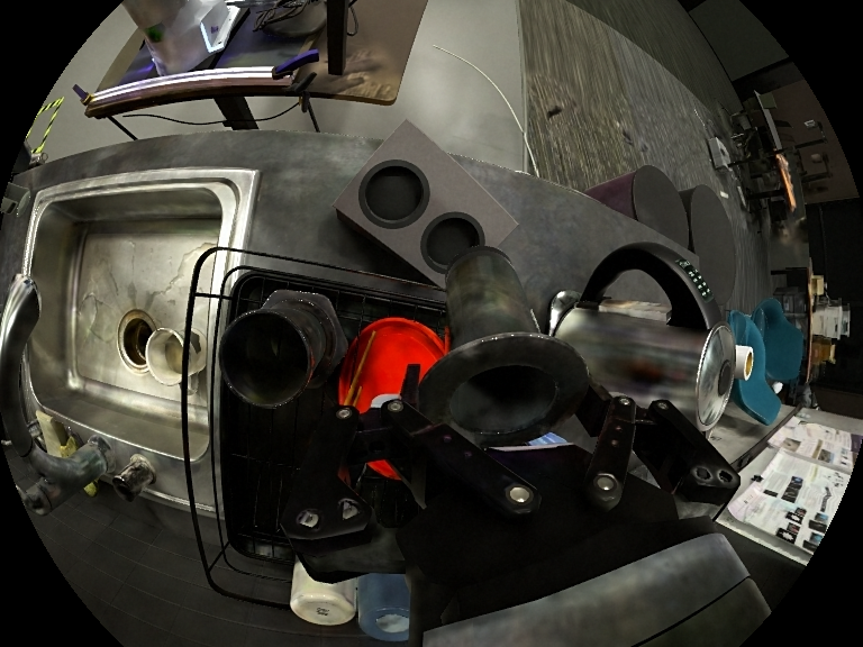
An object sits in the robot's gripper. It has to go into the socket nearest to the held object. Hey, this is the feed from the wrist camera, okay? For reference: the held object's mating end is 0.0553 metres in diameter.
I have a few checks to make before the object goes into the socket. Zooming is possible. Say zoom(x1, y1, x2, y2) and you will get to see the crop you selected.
zoom(400, 160, 660, 420)
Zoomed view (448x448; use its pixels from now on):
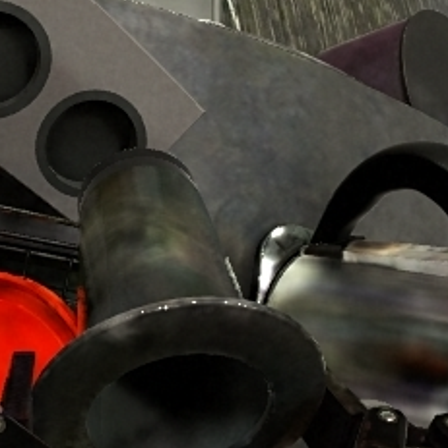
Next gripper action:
Tilt the object's tail end 11 deg right and 6 deg up in the image, pivoting on its leading end. Move the object 1.4 mm left and 3.1 mm up in the image. Then push it straight in.
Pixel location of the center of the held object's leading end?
[138, 203]
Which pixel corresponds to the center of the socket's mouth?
[92, 145]
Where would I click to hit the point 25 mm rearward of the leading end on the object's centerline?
[144, 232]
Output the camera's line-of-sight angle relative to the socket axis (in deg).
21
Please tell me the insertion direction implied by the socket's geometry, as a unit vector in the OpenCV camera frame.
[-0.17, -0.50, 0.85]
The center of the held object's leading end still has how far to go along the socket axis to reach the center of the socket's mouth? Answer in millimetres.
Unclear from this far: probably 59 to 92 mm. A closer look would settle it.
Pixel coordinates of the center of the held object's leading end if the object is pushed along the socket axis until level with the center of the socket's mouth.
[94, 150]
